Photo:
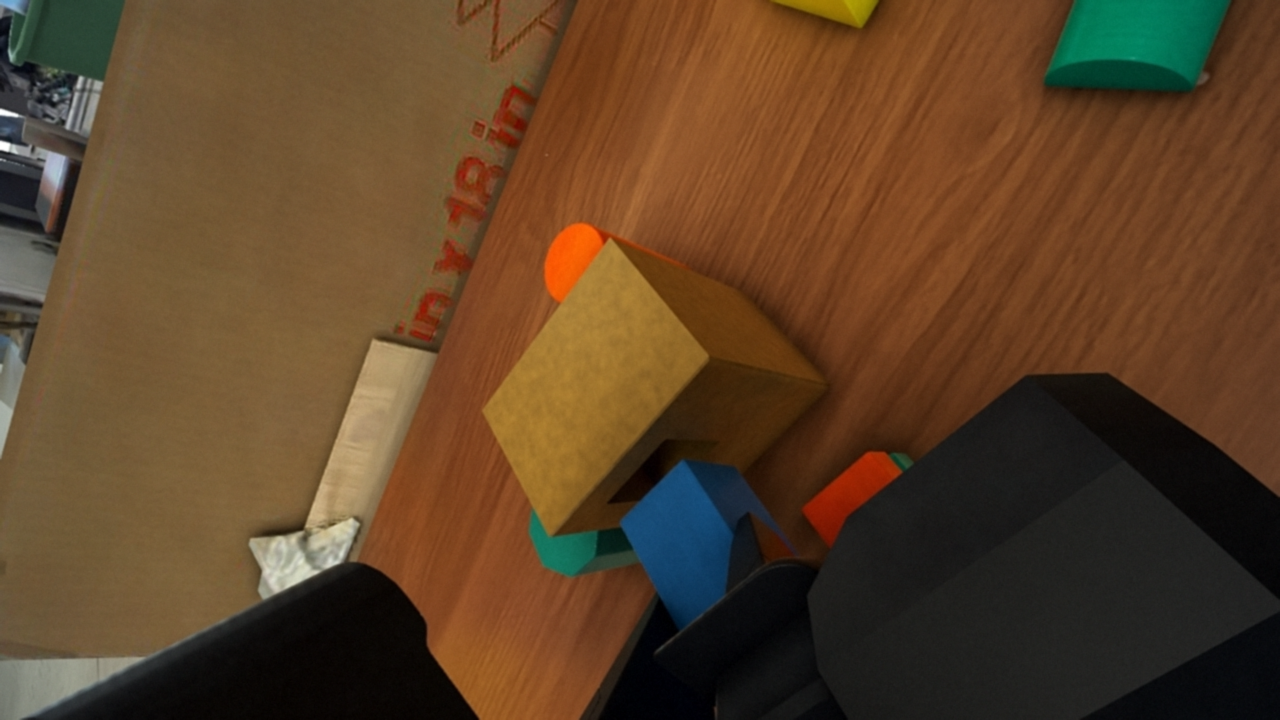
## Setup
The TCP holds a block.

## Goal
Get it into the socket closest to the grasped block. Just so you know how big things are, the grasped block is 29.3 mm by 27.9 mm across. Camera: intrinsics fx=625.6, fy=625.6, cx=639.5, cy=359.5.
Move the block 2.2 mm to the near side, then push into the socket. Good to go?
Not yet. That move goes the wrong way. Swing the block's rear end 3° to the far side, pivoting on its leading end. Roll it 3° counterclockwise, as seen from its rear end. Move the block 2.2 mm to the far side. Then slide it straight in.

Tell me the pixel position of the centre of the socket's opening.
(665, 471)

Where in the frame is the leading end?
(678, 492)

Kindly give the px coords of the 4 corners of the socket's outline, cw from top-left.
(665, 439), (720, 440), (664, 498), (605, 504)

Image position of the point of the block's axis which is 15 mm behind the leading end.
(705, 534)

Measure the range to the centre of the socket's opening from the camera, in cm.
19.5 cm

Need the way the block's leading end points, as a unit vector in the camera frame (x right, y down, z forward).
[-0.47, -0.68, 0.55]

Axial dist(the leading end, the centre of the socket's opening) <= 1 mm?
no

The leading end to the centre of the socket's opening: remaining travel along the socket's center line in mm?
8.6 mm

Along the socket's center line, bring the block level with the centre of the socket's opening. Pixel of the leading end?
(662, 469)

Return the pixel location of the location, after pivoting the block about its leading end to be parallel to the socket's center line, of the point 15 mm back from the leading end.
(707, 534)
